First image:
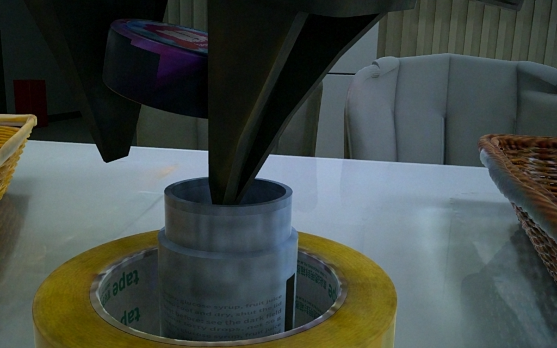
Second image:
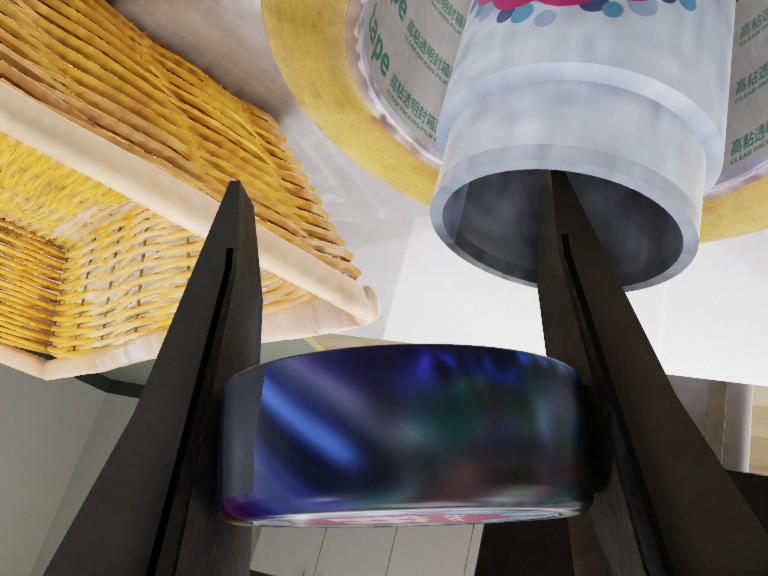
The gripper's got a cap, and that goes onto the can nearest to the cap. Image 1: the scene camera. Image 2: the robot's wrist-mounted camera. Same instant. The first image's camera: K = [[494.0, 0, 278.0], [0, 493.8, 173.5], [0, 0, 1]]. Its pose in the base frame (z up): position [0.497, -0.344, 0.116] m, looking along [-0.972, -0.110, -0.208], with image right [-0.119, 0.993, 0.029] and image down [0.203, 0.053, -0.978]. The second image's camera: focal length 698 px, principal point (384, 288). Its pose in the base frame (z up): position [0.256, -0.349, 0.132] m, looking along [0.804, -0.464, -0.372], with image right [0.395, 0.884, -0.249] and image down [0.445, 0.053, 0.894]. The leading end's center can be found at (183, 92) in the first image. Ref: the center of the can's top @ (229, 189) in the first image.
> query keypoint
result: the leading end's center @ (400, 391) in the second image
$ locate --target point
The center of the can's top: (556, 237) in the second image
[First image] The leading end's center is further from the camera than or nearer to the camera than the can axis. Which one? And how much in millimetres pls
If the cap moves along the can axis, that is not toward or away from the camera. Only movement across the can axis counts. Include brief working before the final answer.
The first image: leading end at (183, 92), can at (229, 189)
The second image: leading end at (400, 391), can at (556, 237)
Let g be the gap along the axis, d the offset away from the first image's camera, and s the offset to the right in the first image
s ≈ -14.1 mm
In the first image it looks 30.7 mm out along the axis: 0.97 g + 0.24 d + 0.01 s = 30.7
In the second image it looks 24.9 mm out along the axis: 0.88 g - 0.41 d - 0.25 s = 24.9
Solving: g = 29.2 mm, d = 10.5 mm
=> Further, 10.5 mm

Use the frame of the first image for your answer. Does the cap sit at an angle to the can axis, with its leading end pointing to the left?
Yes

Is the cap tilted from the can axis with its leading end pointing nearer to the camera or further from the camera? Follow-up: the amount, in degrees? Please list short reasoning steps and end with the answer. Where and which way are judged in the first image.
If it were straight, the cap would be seen about 87° from end-on
It's seen about 75° from end-on
Its back end leans 87 - 75 = 12° nearer to the camera, so its leading end points further from the camera
=> Further, 12 deg
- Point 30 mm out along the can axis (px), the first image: (230, 93)
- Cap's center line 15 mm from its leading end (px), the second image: (404, 502)
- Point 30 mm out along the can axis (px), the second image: (522, 426)
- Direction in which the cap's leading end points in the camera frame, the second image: [-0.03, -0.93, 0.36]
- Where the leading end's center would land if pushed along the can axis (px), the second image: (445, 215)
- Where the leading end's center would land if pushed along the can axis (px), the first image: (184, 182)
